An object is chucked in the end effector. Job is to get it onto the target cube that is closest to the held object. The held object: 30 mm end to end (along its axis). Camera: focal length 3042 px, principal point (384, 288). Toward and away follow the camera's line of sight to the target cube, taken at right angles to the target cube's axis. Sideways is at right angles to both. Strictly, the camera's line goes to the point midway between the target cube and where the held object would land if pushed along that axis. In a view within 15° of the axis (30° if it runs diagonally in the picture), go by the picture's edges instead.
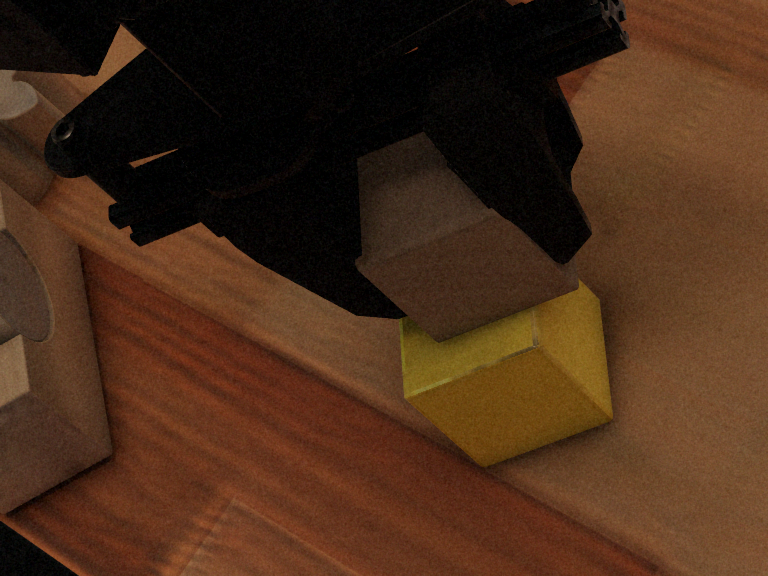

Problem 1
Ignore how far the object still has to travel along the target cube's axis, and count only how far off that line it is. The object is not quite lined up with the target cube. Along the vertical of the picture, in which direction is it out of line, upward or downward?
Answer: Upward
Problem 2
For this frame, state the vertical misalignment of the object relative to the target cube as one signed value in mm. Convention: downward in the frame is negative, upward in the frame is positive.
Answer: +12 mm
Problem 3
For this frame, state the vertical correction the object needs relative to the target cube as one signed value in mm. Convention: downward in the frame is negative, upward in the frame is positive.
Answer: -12 mm
